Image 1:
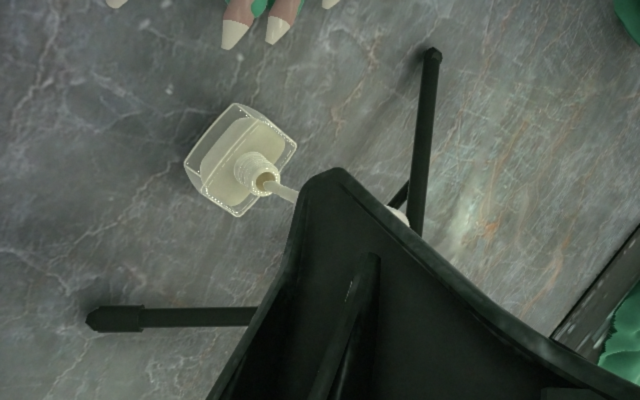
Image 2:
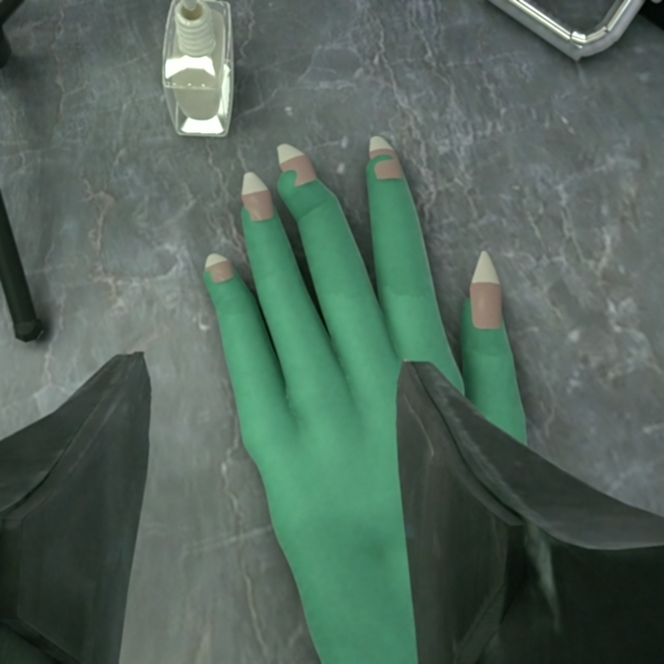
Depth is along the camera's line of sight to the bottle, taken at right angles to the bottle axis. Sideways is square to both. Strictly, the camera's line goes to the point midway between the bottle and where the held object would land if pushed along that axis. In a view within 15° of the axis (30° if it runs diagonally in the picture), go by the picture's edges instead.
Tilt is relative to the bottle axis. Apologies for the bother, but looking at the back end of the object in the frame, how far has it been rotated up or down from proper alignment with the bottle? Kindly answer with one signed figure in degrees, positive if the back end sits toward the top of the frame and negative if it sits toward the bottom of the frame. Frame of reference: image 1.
+8.3°
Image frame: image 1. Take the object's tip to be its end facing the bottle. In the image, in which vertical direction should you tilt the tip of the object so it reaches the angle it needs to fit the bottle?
Up
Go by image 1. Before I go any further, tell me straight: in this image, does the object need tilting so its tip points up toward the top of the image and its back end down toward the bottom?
Yes
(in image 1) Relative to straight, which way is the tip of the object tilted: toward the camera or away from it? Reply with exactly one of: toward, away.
toward
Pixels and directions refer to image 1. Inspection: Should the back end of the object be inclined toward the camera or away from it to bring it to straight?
The back end should be inclined 3.5° toward the camera.
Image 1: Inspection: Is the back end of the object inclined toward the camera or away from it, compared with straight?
The back end is inclined 3.5° away from the camera.
